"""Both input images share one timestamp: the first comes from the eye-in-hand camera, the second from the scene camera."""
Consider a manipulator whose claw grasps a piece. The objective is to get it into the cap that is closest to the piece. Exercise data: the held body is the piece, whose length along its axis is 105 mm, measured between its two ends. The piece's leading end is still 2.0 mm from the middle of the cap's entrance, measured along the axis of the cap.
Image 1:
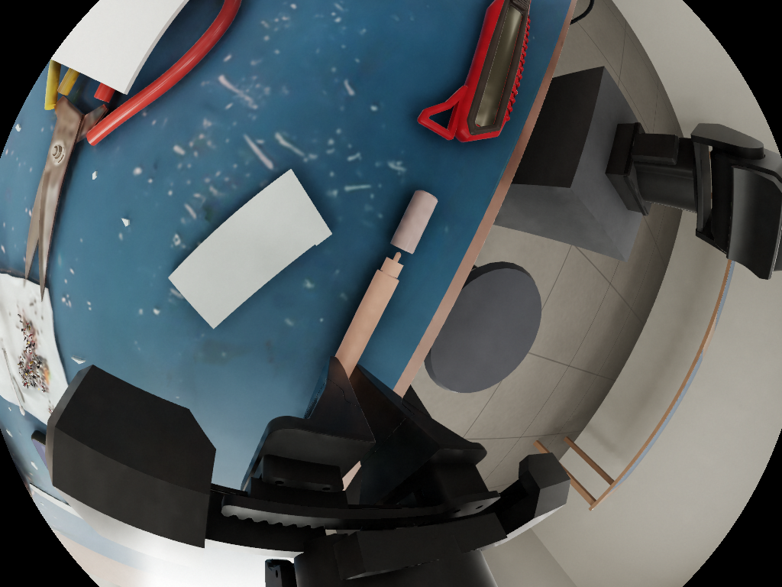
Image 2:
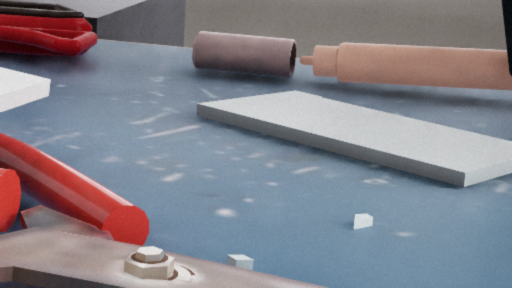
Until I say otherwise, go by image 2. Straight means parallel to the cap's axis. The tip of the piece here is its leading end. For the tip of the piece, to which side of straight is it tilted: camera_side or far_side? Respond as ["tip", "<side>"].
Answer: ["tip", "far_side"]
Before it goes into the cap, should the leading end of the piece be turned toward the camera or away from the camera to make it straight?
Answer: toward
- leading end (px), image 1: [399, 252]
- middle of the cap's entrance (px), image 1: [401, 248]
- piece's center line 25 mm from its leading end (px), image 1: [376, 298]
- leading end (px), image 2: [299, 60]
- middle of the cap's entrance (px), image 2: [292, 58]
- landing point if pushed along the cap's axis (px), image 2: [292, 59]
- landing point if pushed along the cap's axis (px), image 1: [401, 248]
